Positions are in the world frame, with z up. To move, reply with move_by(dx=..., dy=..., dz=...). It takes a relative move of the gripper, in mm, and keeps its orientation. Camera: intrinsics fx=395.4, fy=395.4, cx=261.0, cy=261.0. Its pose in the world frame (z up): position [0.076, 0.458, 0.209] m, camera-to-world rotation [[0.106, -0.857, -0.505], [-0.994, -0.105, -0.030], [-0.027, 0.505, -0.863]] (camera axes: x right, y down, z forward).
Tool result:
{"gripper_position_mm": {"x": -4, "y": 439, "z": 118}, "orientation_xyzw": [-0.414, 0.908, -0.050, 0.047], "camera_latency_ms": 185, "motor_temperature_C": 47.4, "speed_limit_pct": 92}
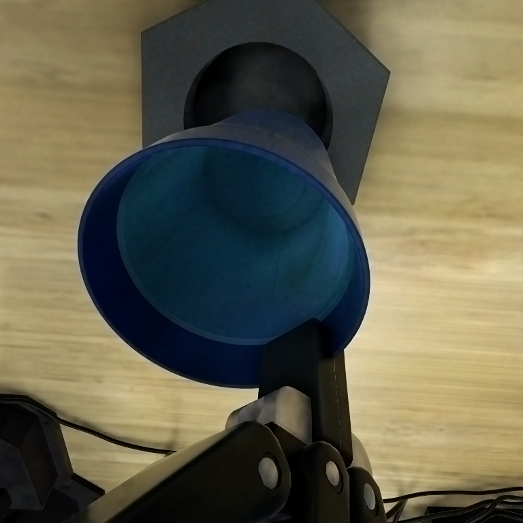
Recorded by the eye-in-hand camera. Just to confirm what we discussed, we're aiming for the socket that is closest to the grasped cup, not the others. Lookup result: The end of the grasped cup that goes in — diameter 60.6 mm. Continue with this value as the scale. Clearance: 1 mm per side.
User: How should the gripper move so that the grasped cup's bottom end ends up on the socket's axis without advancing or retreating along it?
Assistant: move_by(dx=18, dy=5, dz=0)
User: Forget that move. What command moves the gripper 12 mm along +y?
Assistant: move_by(dx=0, dy=12, dz=0)
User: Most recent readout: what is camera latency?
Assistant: 185 ms
